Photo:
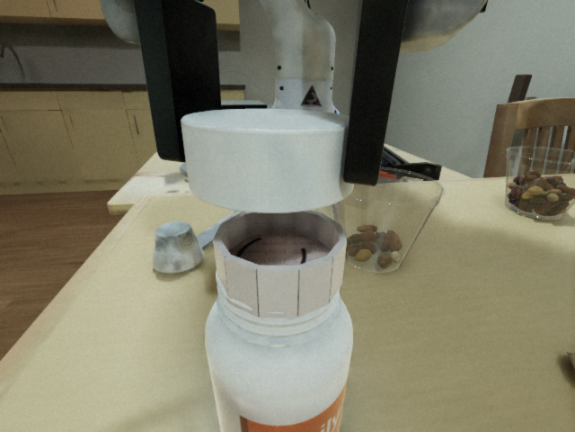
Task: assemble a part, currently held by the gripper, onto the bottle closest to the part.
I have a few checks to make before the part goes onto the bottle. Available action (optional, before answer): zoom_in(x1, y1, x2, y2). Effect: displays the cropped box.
zoom_in(170, 70, 410, 310)
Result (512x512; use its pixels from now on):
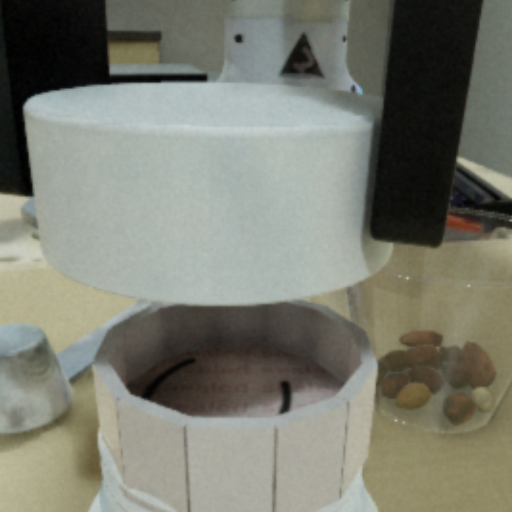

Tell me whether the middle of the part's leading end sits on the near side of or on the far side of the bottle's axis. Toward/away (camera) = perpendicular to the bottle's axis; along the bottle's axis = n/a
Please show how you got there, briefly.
Lower end at (219, 234), bottle at (236, 345)
Gap along the axis ≈ 14.9 mm
Pushed straight on, it lands at (221, 336)
Its miss has a component of 9.0 px to the far side
Scale that way ≈ 3.39 px/mm
Offset = 9.0 / 3.39 = 2.7 mm
Answer: Far side
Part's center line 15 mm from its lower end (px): (219, 114)
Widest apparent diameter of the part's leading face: 351 px
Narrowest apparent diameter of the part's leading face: 116 px
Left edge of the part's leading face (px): (47, 233)
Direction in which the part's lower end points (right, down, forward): [-0.02, 0.90, 0.43]
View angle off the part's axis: 72 deg
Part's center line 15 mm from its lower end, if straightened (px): (217, 114)
